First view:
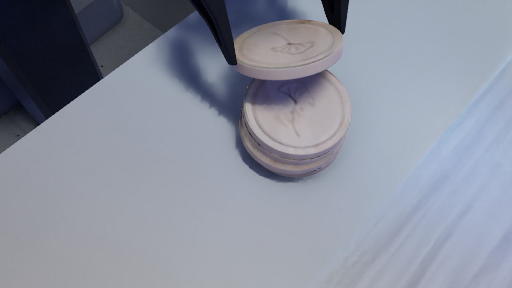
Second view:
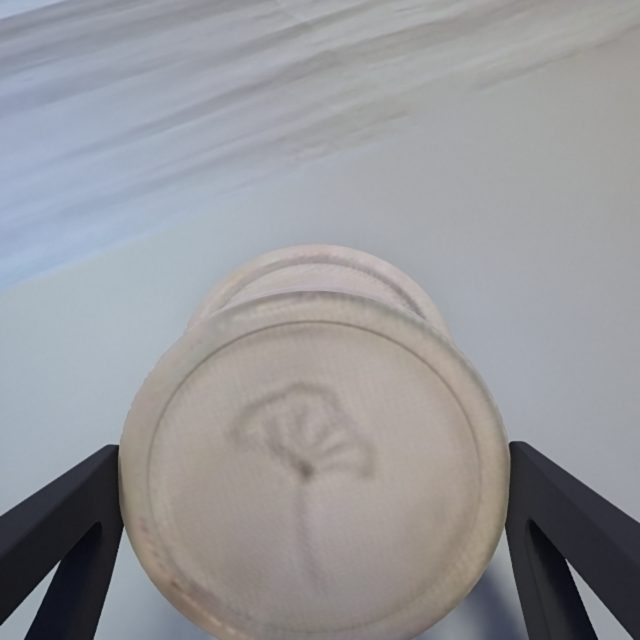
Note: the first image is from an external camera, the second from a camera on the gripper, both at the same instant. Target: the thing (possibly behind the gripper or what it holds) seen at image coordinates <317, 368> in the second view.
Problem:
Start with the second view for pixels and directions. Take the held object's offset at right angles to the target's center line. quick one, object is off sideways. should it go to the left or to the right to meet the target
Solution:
to the right
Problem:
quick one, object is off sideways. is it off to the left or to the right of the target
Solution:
to the left
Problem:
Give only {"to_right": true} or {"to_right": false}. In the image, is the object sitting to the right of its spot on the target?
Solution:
{"to_right": false}
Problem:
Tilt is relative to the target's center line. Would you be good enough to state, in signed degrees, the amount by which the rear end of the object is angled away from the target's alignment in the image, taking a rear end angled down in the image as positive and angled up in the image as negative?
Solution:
+30°
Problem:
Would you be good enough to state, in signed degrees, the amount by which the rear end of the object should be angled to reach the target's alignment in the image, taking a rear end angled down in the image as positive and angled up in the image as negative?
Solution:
-30°
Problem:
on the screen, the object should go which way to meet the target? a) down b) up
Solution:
b
